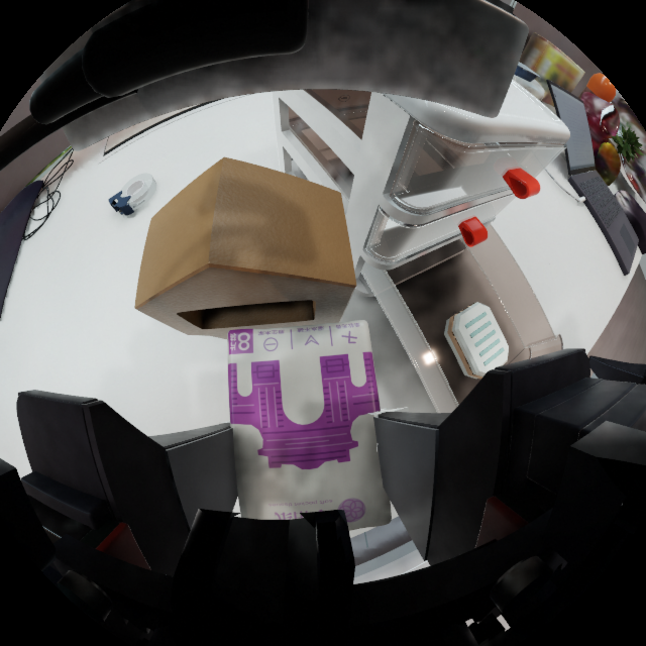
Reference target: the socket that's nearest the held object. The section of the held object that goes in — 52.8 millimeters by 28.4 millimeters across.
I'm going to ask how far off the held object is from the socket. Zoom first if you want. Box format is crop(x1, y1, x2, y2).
crop(110, 220, 500, 610)
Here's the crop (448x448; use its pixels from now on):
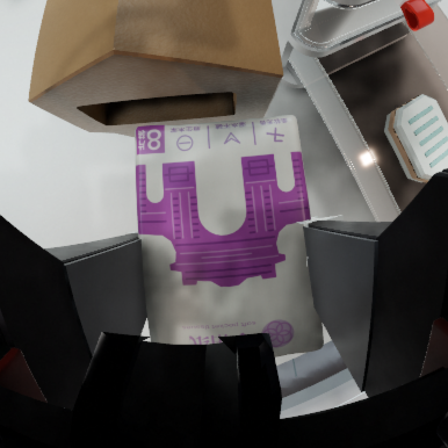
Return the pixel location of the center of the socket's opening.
[159, 111]
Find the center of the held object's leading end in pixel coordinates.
[216, 131]
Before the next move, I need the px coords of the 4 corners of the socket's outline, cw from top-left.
[72, 106], [237, 90], [235, 115], [106, 126]
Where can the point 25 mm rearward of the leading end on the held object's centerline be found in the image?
[222, 203]
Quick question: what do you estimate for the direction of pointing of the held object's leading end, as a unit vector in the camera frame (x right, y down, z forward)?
[-0.10, -0.94, 0.33]
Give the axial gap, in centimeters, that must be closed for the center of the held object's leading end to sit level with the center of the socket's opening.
0.82 cm
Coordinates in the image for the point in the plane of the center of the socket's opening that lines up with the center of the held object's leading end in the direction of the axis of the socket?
[214, 109]
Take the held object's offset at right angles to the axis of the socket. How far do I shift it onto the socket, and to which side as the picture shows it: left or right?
19.5 mm to the left
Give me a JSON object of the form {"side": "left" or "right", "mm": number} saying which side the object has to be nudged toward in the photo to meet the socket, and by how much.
{"side": "left", "mm": 19.5}
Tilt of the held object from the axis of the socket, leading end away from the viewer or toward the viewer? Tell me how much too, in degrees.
away, 6°
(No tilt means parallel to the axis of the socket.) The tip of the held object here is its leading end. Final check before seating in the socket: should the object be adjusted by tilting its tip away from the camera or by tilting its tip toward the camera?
It should be adjusted by tilting its tip 6° toward the camera.
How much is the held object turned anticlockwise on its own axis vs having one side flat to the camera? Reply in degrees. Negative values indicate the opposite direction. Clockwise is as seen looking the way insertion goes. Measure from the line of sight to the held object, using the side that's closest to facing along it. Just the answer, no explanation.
1
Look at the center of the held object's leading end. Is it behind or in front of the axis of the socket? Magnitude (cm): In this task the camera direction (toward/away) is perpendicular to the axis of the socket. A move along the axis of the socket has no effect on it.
behind, 0.10 cm
